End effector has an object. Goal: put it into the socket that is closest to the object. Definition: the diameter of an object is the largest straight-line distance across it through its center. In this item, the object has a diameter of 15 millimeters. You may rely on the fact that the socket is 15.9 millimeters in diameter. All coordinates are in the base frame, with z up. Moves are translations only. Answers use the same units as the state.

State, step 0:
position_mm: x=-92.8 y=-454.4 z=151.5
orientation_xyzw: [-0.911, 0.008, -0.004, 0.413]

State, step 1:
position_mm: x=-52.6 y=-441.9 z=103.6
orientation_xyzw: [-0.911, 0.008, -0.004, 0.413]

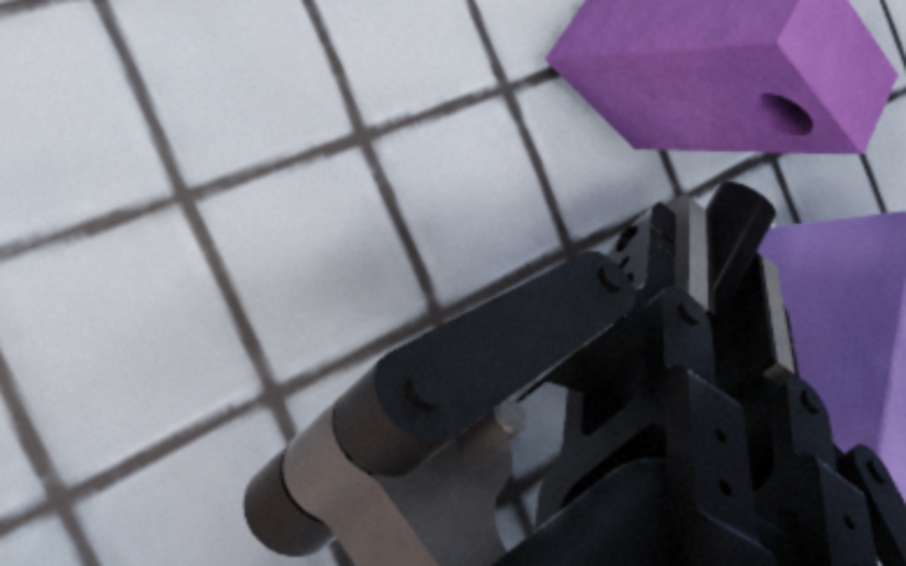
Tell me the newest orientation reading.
[-0.911, 0.008, -0.004, 0.413]

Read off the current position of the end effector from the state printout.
x=-52.6 y=-441.9 z=103.6

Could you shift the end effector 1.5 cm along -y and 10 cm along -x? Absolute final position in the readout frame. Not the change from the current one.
x=-152.6 y=-456.9 z=103.6
